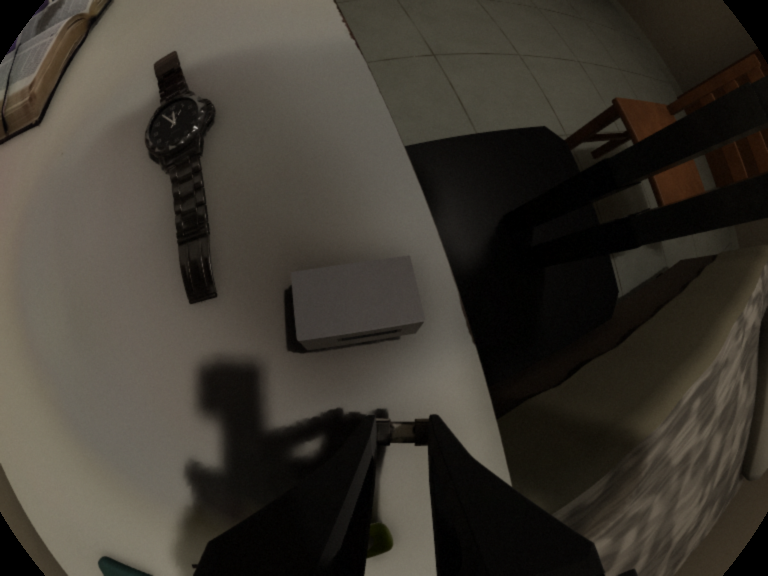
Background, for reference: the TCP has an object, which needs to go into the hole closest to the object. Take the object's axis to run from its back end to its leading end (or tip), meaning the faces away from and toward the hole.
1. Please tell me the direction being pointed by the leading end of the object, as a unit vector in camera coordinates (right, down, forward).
[0.02, -0.87, 0.49]
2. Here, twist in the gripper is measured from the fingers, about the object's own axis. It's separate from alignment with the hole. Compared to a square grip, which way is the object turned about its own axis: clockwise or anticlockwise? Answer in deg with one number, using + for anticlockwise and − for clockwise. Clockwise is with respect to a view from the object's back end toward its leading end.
-1
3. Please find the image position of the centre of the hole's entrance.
(369, 335)
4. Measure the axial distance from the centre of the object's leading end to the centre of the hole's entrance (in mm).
33.8 mm
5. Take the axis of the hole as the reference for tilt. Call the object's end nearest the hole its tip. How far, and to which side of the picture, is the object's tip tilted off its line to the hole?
12° to the right
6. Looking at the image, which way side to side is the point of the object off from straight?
Right
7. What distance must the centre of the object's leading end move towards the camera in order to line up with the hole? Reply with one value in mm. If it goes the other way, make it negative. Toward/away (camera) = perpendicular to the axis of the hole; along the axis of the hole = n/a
2.7
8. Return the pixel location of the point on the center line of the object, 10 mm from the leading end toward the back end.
(402, 444)
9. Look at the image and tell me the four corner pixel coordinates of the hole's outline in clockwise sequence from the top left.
(341, 338), (397, 329), (396, 332), (342, 340)
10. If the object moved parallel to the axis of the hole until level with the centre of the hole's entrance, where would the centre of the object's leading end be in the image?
(386, 333)
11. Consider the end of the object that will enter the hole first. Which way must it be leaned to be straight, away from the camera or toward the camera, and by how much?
Toward the camera, 9°
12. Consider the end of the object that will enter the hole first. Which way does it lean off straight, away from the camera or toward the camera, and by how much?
Away from the camera, 9°
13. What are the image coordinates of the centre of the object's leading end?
(402, 418)
